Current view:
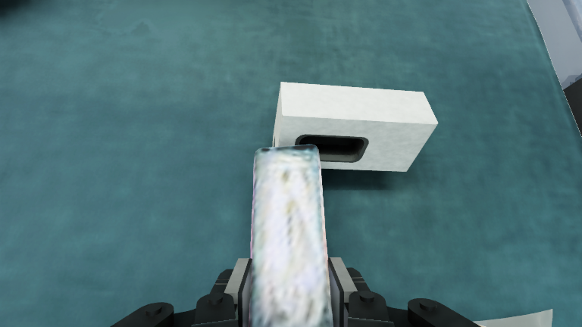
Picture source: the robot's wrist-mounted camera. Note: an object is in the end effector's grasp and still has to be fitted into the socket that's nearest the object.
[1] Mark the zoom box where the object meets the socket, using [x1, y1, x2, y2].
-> [140, 20, 440, 320]
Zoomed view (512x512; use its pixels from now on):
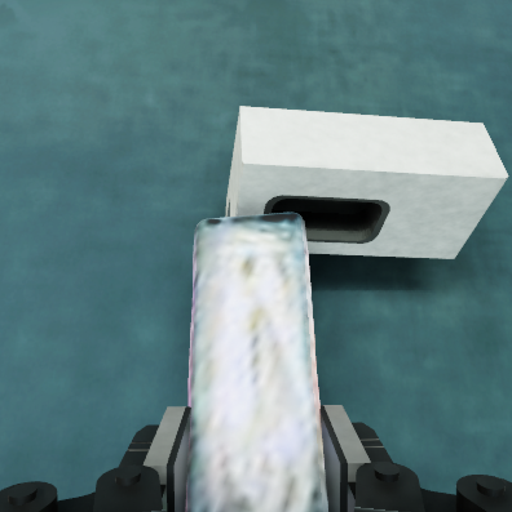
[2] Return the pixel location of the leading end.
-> (250, 227)
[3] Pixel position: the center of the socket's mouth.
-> (324, 220)
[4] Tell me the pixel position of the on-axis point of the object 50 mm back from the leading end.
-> (253, 358)
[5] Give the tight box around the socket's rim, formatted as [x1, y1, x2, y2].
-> [266, 197, 385, 241]
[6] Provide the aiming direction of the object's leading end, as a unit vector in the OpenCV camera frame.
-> [-0.03, -0.81, 0.59]
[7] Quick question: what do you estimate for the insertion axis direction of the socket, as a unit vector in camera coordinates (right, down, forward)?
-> [-0.04, -0.78, 0.63]
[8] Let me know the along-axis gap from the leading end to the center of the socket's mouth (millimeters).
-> 1.4 mm
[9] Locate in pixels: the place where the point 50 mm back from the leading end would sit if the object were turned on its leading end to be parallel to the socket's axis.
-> (256, 354)
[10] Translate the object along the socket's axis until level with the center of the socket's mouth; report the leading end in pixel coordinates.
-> (250, 224)
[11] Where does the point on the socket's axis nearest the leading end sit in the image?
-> (324, 223)
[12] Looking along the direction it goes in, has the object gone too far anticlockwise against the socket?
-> Yes
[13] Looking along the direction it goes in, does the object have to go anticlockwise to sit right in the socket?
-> No
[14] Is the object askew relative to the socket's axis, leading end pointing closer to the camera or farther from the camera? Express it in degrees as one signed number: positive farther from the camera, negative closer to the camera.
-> -3
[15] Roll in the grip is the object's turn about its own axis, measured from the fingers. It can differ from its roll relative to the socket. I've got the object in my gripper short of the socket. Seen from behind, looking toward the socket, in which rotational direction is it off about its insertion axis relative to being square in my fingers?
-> Counter-clockwise
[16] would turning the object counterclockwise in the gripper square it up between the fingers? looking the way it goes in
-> no
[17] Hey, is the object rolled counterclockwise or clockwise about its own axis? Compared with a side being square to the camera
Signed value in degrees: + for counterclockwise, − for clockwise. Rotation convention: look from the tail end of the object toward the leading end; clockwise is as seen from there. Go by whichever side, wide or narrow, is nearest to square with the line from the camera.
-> 6
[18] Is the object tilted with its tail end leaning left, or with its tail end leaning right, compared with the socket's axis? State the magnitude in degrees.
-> Left, 1°
